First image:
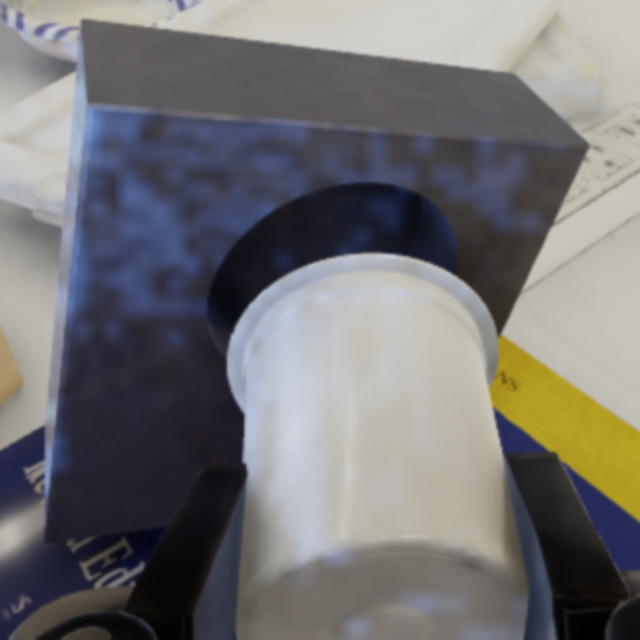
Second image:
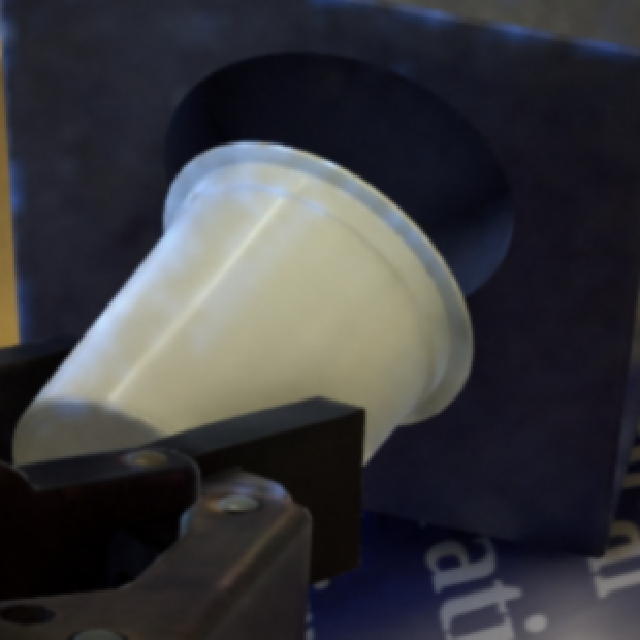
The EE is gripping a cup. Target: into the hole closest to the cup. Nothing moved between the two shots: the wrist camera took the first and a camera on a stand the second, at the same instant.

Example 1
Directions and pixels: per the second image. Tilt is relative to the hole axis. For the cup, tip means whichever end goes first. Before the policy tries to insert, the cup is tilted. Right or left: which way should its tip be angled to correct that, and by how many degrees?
Left, 15 degrees
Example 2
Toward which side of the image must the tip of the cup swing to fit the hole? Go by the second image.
Left
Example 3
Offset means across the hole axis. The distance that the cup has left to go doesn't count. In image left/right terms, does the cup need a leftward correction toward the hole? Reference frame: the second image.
Yes
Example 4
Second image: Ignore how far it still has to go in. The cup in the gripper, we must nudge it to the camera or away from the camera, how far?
To the camera, 3.2 mm.
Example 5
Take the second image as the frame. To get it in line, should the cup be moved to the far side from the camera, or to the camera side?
To the camera side, 3.2 mm.
